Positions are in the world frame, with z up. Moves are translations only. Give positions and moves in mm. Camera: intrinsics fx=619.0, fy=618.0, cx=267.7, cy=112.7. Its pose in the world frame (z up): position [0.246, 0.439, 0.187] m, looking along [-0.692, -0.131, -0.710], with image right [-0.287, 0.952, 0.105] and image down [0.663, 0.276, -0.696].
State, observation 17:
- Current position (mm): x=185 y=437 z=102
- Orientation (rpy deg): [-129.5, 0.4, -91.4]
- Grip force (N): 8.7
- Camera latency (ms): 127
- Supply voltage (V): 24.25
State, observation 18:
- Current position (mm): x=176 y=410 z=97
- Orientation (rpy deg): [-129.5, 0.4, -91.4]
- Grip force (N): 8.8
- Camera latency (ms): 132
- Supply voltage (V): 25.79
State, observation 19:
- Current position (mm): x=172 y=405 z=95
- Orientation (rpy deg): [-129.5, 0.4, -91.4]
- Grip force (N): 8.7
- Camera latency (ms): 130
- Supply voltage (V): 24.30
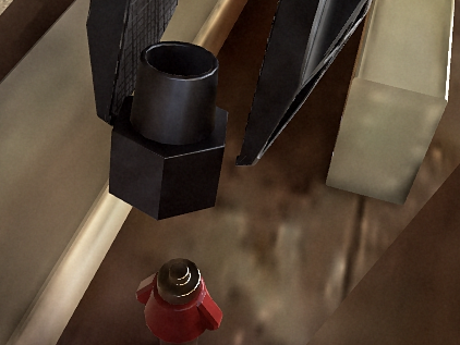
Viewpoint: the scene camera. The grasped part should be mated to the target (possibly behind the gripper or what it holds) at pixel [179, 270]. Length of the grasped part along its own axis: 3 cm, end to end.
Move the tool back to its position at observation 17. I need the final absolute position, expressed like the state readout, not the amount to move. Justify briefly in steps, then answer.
Now at x=172 y=405 z=95
Move by x=13 y=32 z=7
x: 172 + 13 = 185
y: 405 + 32 = 437
z: 95 + 7 = 102
Final answer: x=185 y=437 z=102
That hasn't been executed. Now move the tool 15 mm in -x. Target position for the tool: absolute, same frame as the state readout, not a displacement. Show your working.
Now at x=172 y=405 z=95
Move by x=-15 y=0 z=0
x: 172 - 15 = 157
y: 405 + 0 = 405
z: 95 + 0 = 95
Final answer: x=157 y=405 z=95
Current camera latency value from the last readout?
130 ms
